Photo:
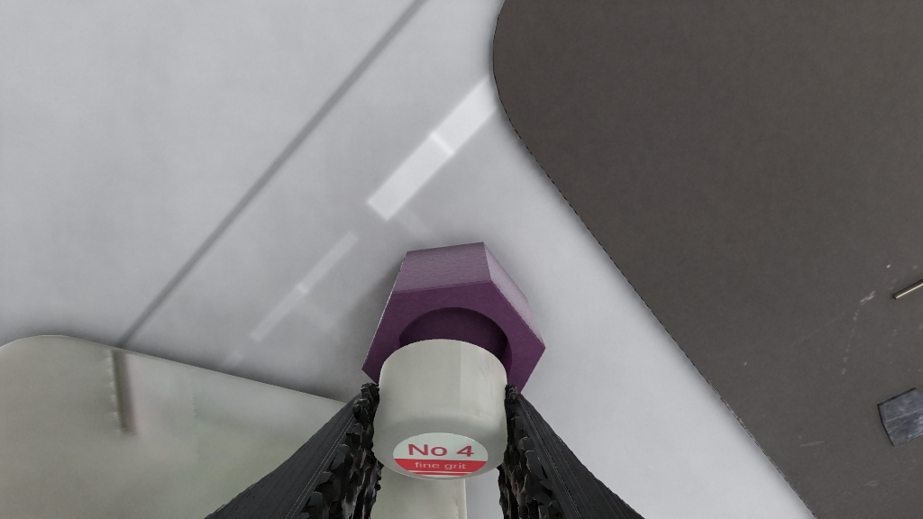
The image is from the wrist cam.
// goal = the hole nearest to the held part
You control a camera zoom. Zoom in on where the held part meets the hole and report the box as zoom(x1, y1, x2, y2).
zoom(290, 180, 590, 480)
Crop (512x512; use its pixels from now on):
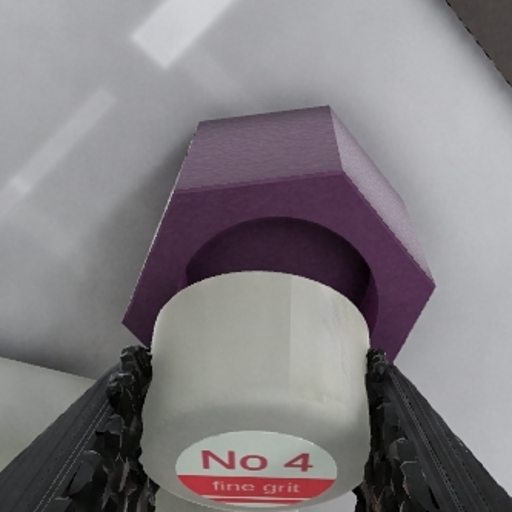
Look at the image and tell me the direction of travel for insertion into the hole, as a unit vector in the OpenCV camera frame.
[-0.01, -0.34, 0.94]
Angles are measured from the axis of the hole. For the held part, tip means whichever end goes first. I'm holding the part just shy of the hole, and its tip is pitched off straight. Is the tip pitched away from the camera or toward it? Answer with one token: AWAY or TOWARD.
TOWARD
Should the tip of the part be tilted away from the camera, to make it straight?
Yes
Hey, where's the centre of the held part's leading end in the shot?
(261, 339)
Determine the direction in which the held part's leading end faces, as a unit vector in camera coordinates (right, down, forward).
[0.01, -0.63, 0.77]
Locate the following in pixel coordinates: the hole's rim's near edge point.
(281, 216)
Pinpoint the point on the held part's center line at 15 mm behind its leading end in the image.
(256, 442)
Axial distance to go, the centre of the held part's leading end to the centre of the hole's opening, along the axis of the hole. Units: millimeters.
12.1 mm
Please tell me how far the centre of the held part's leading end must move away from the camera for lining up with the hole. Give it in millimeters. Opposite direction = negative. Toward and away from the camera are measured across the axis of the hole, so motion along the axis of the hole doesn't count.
2.8
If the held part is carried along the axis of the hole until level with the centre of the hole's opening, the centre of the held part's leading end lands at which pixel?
(264, 292)
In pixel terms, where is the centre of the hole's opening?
(277, 307)
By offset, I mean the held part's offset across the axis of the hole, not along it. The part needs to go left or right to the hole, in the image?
Right
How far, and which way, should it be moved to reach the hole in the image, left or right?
2.2 mm right
